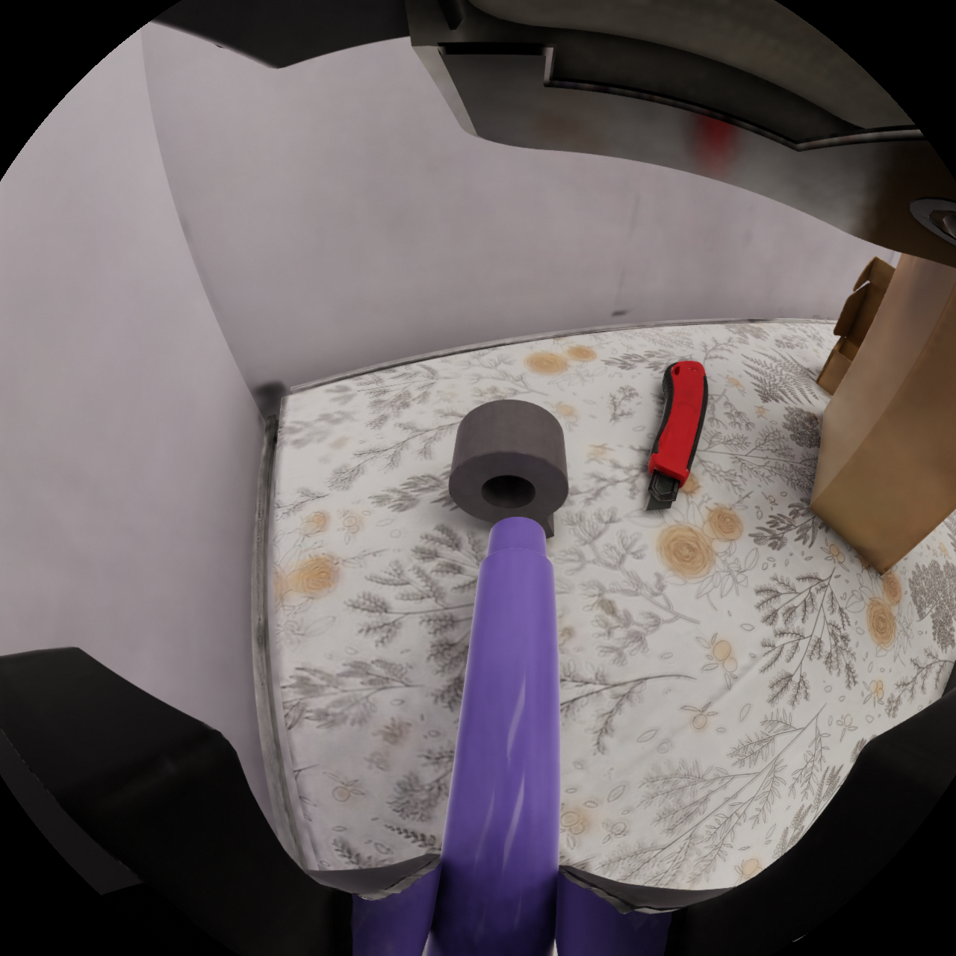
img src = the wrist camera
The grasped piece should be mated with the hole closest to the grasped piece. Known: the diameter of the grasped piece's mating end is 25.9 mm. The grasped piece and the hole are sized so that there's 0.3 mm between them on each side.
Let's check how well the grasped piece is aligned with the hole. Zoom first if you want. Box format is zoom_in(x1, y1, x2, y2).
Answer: zoom_in(360, 350, 760, 750)
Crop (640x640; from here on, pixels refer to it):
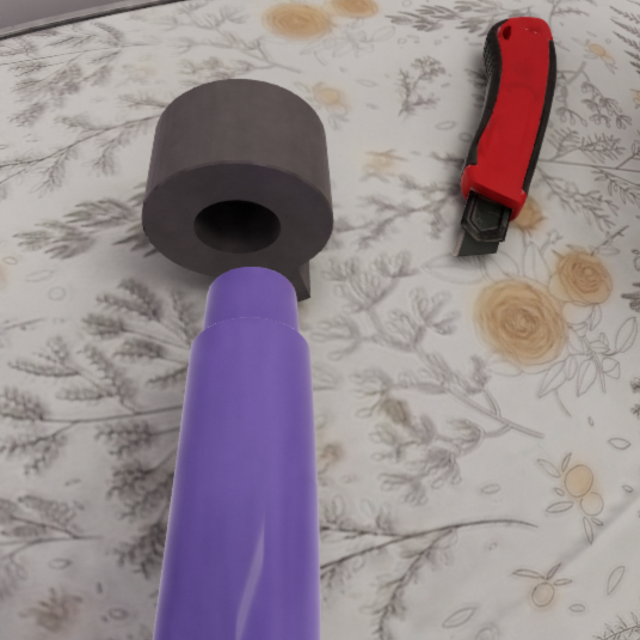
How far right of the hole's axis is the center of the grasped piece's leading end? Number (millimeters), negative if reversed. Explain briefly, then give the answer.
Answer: Leading end at (251, 295), hole at (237, 228)
Gap along the axis ≈ 24.5 mm
Pushed straight in, it lands at (253, 225)
Its miss has a component of 16.1 px right
Scale that way ≈ 3.31 px/mm
Offset = 16.1 / 3.31 = 4.9 mm
Final answer: +4.9
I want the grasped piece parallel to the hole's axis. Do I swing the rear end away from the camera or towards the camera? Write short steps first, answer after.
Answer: If it were straight, the grasped piece would be seen about 59° from end-on
It's seen about 48° from end-on
Its rear end leans 59 - 48 = 11° towards the camera, so its leading end points away from the camera
Final answer: away
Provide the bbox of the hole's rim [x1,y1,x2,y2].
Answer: [193, 200, 280, 253]
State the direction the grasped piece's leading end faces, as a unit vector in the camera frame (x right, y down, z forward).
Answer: [0.09, -0.64, 0.76]
